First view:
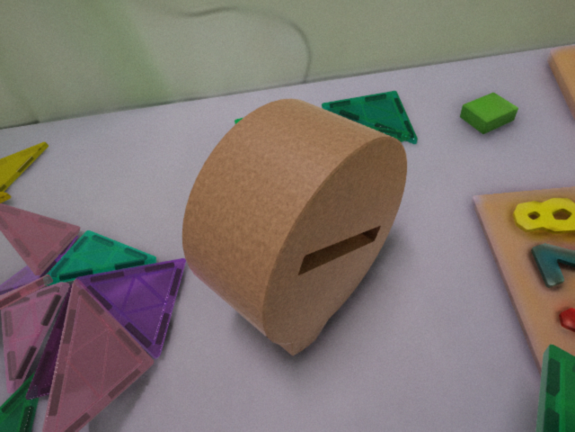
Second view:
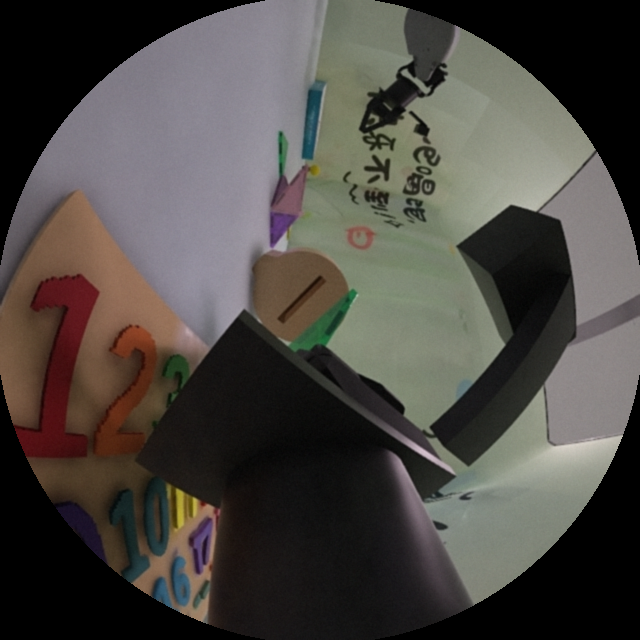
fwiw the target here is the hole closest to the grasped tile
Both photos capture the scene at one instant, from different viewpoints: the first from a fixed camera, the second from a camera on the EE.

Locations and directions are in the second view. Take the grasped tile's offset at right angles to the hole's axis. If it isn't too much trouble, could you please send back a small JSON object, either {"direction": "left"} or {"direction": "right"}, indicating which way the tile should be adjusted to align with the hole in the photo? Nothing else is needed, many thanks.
{"direction": "left"}
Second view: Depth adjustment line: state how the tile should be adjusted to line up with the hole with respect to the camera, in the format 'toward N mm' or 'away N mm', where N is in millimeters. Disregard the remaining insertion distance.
away 16.3 mm
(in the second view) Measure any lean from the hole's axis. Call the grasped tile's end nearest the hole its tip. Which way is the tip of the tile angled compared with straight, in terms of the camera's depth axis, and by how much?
Toward the camera, 2°
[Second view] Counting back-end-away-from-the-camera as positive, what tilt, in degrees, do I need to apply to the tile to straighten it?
-2 degrees
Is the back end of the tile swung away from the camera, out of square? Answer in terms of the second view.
Yes
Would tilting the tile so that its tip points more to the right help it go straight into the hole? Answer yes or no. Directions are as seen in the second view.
no
